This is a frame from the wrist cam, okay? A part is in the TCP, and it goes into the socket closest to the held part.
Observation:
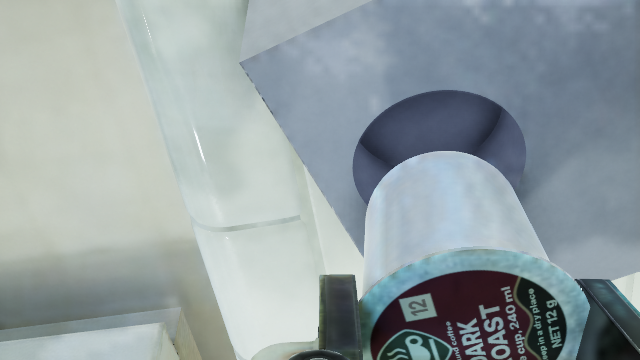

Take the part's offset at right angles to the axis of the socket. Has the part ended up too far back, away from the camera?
Yes
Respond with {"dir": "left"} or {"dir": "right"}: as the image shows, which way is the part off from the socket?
{"dir": "left"}
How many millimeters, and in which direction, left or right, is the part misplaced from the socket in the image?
2.2 mm, left
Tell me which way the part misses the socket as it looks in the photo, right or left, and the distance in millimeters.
Left, 2.2 millimeters
